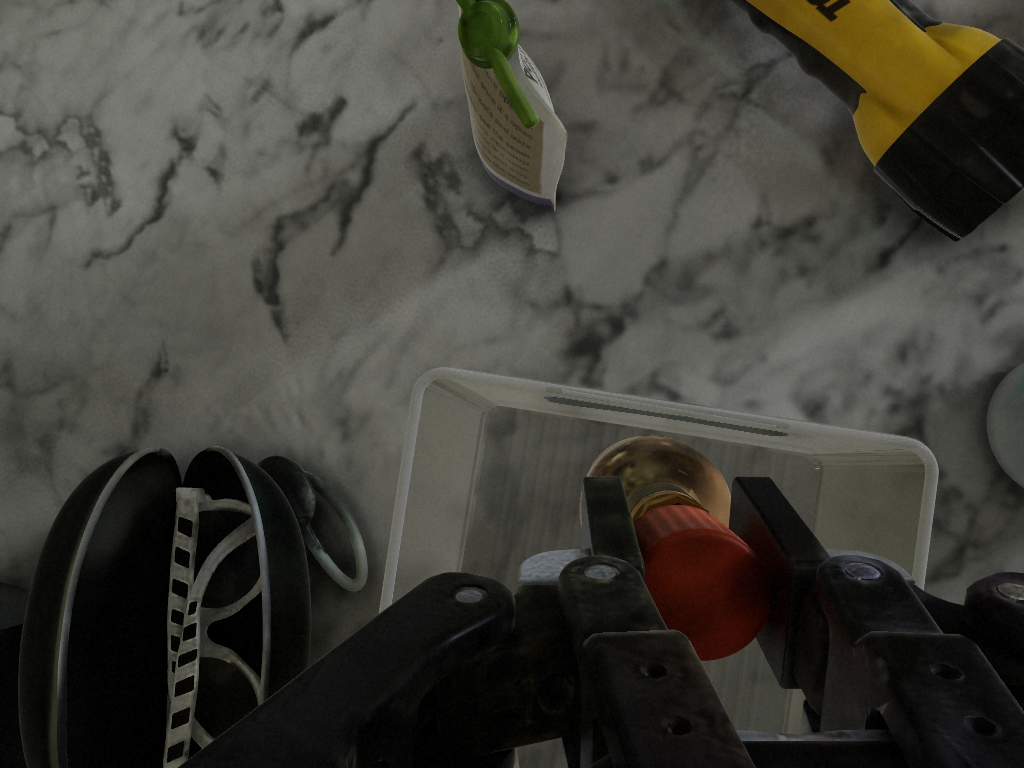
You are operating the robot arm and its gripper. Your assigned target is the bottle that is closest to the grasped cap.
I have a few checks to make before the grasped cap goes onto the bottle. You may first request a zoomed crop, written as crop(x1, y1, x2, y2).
crop(590, 450, 780, 640)
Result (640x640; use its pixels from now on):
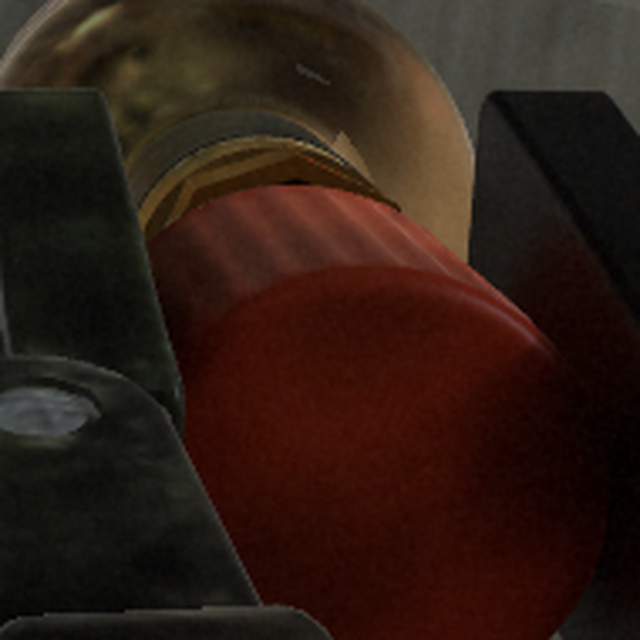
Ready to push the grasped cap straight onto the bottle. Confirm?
No. Tilt the grasped cap's tail end 7° to the left and 12° toward the top of the picture, pivoting on its leading end. Move the grasped cap 2.4 mm to the right and 1.0 mm toward the top of the picture. Then slide it straight on.
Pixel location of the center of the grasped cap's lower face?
[294, 384]
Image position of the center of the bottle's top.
[289, 298]
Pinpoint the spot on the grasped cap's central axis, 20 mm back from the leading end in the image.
[377, 522]
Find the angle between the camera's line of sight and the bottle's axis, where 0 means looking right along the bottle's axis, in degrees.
7°
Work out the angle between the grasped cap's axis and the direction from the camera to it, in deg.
22°
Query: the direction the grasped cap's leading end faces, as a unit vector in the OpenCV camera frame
[-0.01, -0.13, 0.99]
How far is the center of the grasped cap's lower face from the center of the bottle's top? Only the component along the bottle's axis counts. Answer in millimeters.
Hard to tell when looking along the axis: probably 27 to 49 mm. A side view would settle it.
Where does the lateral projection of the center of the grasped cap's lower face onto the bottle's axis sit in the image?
[338, 366]
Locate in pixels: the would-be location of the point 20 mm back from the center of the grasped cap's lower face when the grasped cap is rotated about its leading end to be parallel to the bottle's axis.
[326, 438]
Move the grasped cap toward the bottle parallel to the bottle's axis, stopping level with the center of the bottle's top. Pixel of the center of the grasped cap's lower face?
[253, 313]
